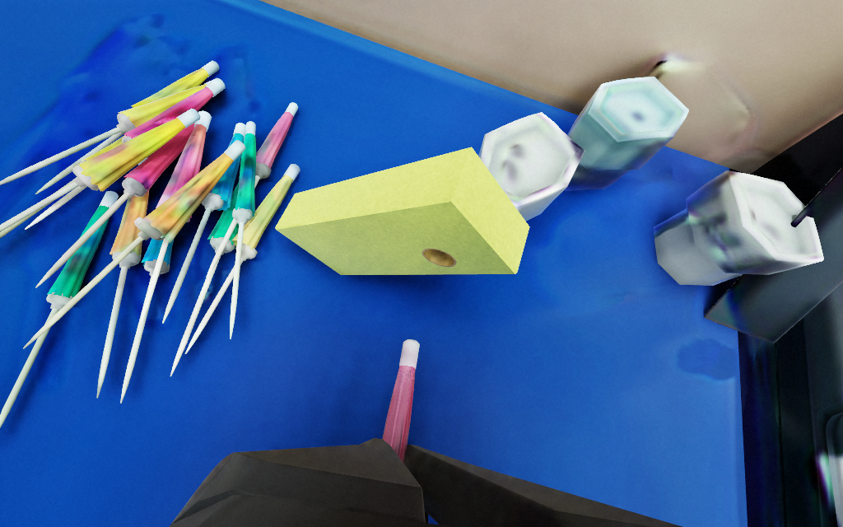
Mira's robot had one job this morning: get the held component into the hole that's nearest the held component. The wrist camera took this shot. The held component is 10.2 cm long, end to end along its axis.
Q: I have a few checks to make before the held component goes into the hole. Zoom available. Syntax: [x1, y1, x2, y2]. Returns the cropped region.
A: [320, 200, 540, 420]
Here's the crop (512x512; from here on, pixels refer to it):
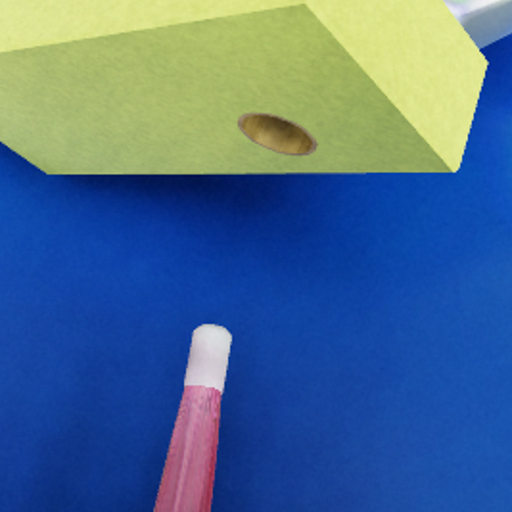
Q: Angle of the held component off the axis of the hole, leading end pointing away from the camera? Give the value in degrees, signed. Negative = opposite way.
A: 4
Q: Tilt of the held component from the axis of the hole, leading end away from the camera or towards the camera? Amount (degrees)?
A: Away, 4 degrees
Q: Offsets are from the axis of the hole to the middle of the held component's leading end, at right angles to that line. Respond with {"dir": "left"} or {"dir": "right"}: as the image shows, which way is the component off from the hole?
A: {"dir": "right"}
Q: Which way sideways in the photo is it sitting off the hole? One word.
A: right
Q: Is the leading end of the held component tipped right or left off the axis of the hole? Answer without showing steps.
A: Left
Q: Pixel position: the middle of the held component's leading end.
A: (214, 327)
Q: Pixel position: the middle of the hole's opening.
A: (277, 134)
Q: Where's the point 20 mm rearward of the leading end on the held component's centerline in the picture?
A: (186, 487)
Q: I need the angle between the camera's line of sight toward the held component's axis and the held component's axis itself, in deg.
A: 73 degrees
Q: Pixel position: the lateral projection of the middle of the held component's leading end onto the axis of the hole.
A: (207, 324)
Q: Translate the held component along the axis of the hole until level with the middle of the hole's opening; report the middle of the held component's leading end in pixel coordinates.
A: (283, 136)
